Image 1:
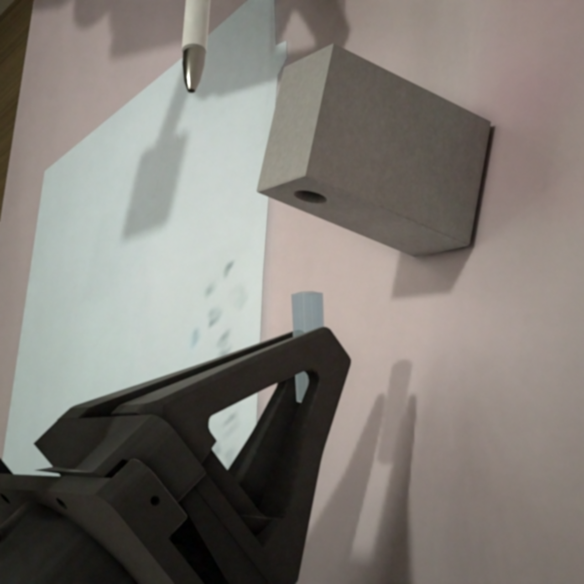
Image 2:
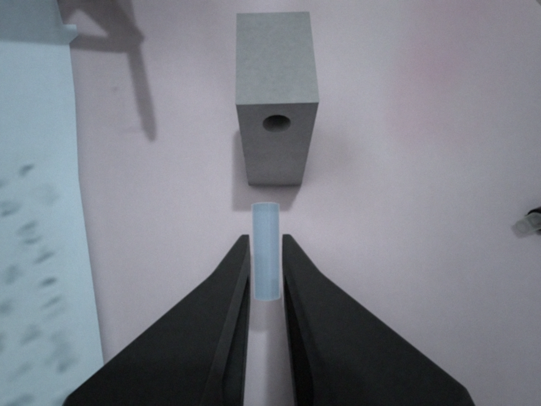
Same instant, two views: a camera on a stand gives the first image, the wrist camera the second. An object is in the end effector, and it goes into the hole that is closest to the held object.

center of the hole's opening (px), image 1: (310, 196)
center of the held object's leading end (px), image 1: (307, 292)
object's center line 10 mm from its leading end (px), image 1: (308, 324)
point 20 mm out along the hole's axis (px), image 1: (297, 257)
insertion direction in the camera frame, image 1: [0.20, -0.95, 0.26]
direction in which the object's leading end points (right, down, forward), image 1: [-0.04, -0.99, 0.09]
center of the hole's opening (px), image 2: (276, 123)
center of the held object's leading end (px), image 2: (265, 202)
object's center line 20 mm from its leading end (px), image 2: (266, 258)
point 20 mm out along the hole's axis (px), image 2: (279, 172)
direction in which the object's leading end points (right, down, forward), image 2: [-0.02, -1.00, 0.09]
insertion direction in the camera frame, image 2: [-0.03, -0.93, 0.37]
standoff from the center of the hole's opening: 27.6 mm
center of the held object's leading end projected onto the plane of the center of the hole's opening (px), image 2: (263, 138)
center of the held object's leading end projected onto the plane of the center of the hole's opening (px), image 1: (324, 209)
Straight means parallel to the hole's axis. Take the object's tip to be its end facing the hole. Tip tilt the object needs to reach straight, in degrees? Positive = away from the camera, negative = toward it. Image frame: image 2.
+17.1°
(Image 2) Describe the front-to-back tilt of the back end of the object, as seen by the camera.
Leaning away from the camera
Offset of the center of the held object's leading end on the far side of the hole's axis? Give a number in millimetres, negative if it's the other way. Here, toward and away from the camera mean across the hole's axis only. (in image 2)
+8.8
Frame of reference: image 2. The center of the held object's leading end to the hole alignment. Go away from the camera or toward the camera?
toward
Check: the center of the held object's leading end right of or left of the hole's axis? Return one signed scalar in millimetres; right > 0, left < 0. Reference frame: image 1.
+5.1
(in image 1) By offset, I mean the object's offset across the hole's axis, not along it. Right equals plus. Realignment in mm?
-5.1 mm
